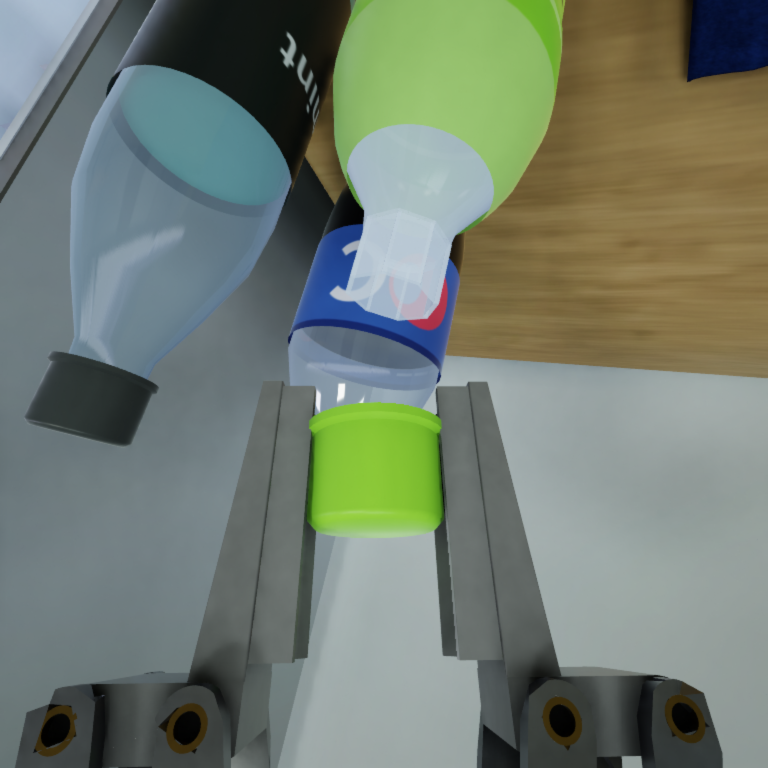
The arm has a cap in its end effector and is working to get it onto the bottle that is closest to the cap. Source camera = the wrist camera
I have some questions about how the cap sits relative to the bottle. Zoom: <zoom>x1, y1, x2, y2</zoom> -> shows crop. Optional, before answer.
<zoom>120, 180, 580, 640</zoom>
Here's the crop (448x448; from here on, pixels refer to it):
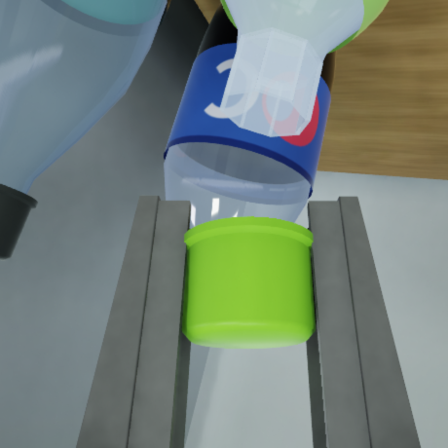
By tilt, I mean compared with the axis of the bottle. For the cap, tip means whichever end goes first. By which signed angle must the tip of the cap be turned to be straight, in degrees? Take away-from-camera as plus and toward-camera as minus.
-11°
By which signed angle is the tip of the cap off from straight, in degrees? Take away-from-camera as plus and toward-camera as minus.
+11°
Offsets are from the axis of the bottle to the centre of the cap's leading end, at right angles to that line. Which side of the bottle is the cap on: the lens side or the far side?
the lens side
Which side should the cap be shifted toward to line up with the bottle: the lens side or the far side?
the far side
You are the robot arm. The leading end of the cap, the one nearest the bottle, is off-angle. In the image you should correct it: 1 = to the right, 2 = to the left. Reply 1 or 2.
1
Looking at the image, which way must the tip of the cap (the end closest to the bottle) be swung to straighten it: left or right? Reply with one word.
right
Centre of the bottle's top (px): (263, 115)
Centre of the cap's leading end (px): (248, 244)
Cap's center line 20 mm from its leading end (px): (248, 327)
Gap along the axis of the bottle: 38.2 mm
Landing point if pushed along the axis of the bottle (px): (281, 110)
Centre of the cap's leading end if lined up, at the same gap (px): (231, 243)
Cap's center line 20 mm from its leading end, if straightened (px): (228, 326)
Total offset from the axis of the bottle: 6.7 mm
